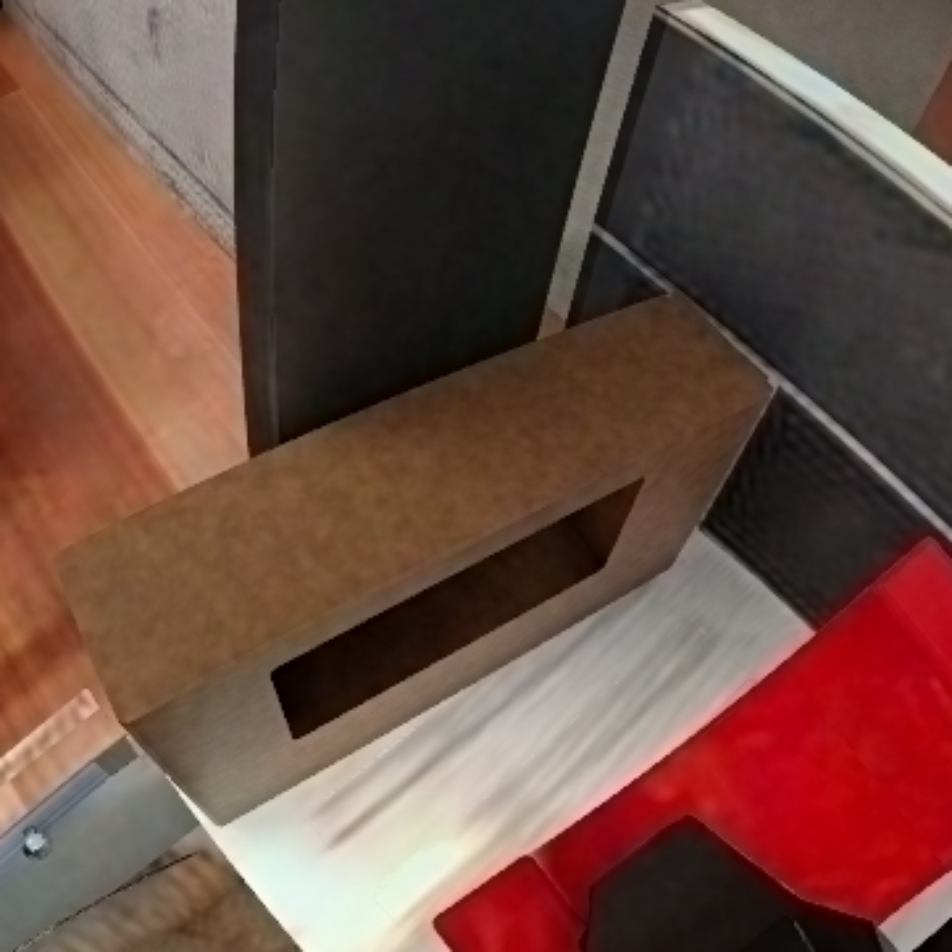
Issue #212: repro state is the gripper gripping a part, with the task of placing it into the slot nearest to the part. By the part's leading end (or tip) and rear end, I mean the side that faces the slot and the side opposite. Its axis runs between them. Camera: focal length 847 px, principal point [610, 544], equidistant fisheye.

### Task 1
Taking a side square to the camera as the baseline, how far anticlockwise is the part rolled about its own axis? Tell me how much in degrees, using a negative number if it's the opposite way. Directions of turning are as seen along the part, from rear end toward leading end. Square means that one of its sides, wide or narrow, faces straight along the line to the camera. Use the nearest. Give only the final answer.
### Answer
-18

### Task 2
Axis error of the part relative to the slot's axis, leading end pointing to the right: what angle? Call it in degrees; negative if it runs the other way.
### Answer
-1

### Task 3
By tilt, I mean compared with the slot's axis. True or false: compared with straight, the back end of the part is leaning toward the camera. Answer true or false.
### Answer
false

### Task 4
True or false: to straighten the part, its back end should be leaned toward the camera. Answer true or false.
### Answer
true

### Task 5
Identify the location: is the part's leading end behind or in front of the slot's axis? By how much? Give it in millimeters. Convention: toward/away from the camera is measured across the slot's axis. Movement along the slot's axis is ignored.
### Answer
In front, 32.8 mm

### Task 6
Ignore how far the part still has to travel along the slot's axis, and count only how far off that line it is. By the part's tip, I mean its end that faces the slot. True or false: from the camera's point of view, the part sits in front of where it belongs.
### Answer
True

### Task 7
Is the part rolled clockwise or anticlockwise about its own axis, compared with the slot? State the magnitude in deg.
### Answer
Anticlockwise, 7 deg

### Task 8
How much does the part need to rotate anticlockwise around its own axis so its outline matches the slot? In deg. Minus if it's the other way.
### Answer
-7

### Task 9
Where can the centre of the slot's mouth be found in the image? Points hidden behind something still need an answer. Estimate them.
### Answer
[464, 611]

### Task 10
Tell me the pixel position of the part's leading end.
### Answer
[682, 741]

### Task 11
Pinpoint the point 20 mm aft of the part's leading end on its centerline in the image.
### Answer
[802, 891]

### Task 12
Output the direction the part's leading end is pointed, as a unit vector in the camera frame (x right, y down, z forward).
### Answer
[-0.61, -0.75, 0.25]

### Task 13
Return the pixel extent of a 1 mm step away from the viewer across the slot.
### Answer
2.3

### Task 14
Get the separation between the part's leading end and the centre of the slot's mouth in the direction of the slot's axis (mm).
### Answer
36.6 mm

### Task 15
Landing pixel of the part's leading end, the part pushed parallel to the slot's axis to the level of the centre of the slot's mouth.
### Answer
[484, 479]

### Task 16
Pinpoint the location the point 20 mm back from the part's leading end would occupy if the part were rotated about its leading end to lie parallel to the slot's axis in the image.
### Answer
[801, 893]
